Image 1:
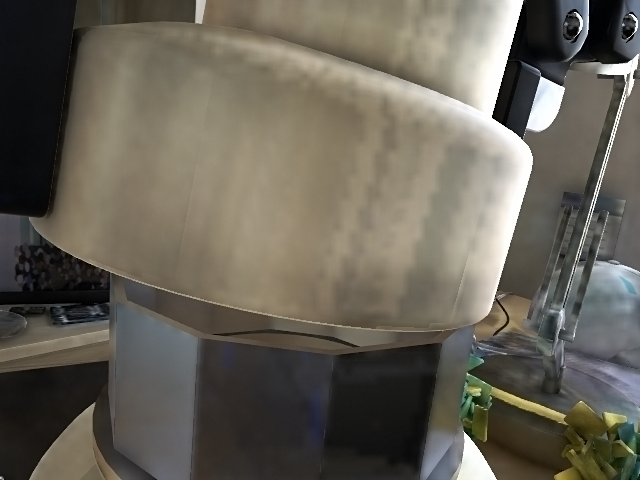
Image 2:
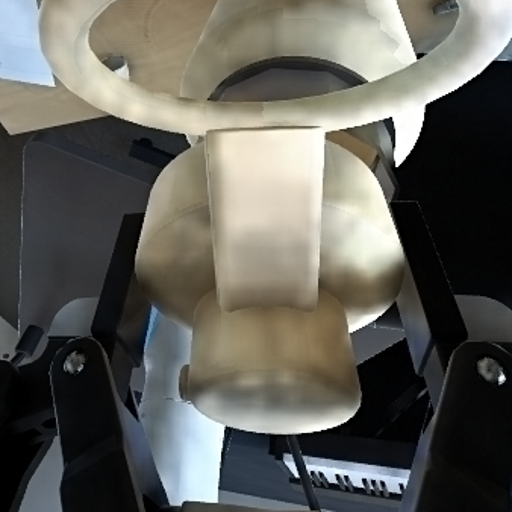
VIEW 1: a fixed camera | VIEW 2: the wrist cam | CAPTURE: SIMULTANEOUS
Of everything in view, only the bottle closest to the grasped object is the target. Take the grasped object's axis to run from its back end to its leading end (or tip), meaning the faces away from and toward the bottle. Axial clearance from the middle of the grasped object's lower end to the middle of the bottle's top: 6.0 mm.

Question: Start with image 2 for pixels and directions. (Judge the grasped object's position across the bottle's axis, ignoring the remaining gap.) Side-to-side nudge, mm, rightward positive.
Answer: 7 mm
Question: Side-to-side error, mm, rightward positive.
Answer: -7 mm
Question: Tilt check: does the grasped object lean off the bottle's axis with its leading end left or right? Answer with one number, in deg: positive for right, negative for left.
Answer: -7.8
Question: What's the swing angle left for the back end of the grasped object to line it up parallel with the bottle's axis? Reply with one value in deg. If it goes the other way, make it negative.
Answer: +7.8
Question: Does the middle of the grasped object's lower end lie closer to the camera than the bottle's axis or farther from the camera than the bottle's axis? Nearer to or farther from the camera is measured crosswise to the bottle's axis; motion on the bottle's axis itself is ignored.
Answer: Farther
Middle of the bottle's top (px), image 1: (296, 276)
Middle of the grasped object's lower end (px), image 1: (272, 250)
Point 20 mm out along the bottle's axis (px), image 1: (306, 166)
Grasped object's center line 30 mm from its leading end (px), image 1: (312, 67)
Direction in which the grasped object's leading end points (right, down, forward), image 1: [-0.22, 0.96, 0.14]
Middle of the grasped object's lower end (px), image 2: (262, 217)
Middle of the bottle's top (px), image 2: (287, 196)
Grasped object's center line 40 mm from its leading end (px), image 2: (268, 349)
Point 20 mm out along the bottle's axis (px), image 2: (282, 249)
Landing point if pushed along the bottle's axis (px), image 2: (264, 203)
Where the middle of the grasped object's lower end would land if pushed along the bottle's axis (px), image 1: (269, 285)
